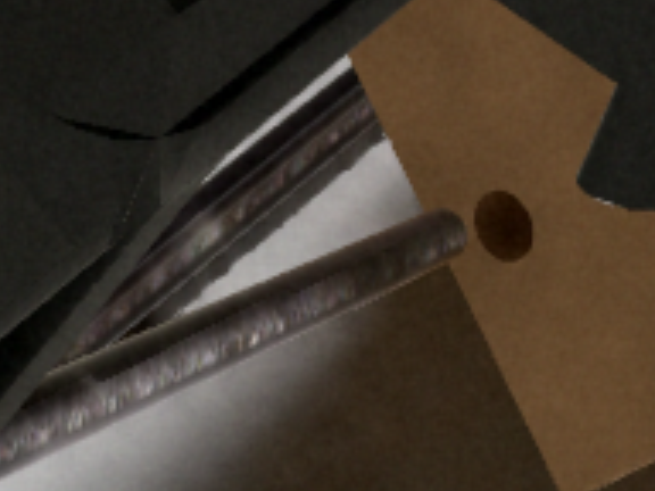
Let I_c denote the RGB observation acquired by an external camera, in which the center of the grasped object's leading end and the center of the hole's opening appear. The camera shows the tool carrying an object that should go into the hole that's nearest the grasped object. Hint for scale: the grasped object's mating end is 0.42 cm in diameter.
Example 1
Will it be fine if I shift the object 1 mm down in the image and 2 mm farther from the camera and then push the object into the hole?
No. Swing the object's rear end 17° farther from the camera, pivoting on its leading end. Then make that move, and push it straight in.

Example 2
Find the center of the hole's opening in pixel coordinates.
[503, 226]

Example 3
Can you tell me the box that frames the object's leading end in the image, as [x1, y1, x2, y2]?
[427, 205, 475, 256]

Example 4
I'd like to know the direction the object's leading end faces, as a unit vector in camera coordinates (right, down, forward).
[0.37, -0.17, 0.91]

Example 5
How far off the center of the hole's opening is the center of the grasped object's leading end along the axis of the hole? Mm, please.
7 mm

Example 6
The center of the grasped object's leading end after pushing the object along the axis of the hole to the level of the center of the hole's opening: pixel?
[516, 202]

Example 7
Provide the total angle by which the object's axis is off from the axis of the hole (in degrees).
17
